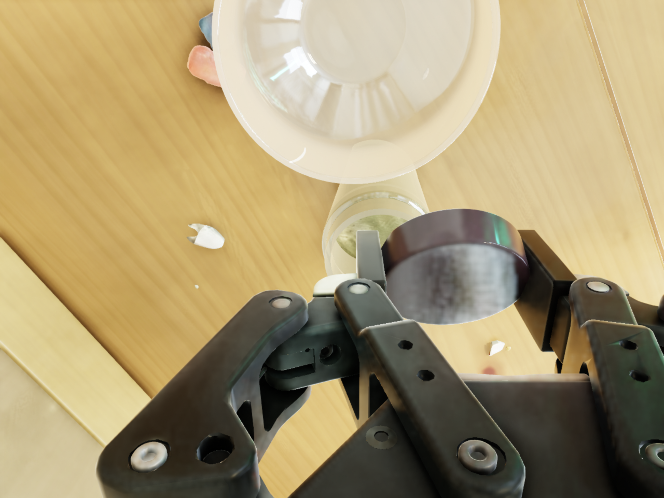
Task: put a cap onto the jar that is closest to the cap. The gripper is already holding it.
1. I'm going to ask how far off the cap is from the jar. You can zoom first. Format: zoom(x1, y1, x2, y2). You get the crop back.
zoom(280, 50, 640, 410)
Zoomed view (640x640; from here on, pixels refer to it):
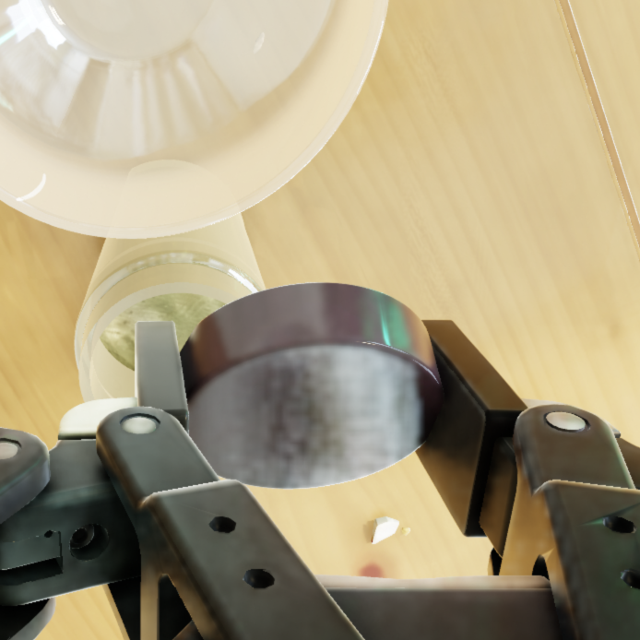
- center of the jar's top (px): [178, 375]
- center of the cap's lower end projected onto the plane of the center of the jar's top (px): [287, 337]
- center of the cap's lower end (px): [298, 367]

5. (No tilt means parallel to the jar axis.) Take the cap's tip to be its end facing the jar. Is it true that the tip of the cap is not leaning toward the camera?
No

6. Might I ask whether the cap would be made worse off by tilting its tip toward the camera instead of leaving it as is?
Yes
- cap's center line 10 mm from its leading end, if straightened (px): [307, 394]

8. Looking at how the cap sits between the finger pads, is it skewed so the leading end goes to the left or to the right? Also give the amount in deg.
left, 0.6°
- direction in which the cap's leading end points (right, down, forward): [0.02, -0.79, 0.62]
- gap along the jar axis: 12.1 mm

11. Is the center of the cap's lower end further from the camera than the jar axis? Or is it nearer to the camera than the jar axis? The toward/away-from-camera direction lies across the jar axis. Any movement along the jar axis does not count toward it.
nearer

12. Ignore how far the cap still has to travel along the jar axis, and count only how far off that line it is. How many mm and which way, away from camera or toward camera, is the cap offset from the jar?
3.2 mm toward the camera.
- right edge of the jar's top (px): [279, 354]
